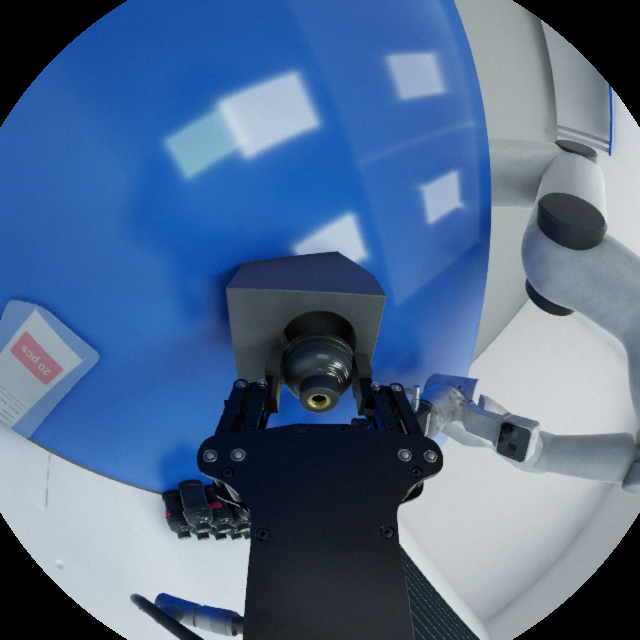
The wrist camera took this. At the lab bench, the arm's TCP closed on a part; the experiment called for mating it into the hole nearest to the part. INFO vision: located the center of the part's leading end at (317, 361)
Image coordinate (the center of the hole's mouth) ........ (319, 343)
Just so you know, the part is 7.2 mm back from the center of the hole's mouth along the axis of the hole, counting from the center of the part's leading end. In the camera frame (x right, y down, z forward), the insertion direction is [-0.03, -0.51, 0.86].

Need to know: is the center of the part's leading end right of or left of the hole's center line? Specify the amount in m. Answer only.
Left, 0.001 m

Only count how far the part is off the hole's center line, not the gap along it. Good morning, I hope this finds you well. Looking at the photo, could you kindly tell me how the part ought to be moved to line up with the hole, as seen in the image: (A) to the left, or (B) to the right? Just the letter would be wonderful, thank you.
B

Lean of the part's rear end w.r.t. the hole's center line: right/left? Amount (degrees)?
0 degrees

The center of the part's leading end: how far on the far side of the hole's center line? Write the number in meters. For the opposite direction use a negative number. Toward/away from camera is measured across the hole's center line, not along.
+0.007

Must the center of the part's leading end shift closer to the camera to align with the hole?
Yes
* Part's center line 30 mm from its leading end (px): (318, 399)
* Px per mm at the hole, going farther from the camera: 1.4
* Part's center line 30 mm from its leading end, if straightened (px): (319, 399)
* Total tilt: 0 degrees
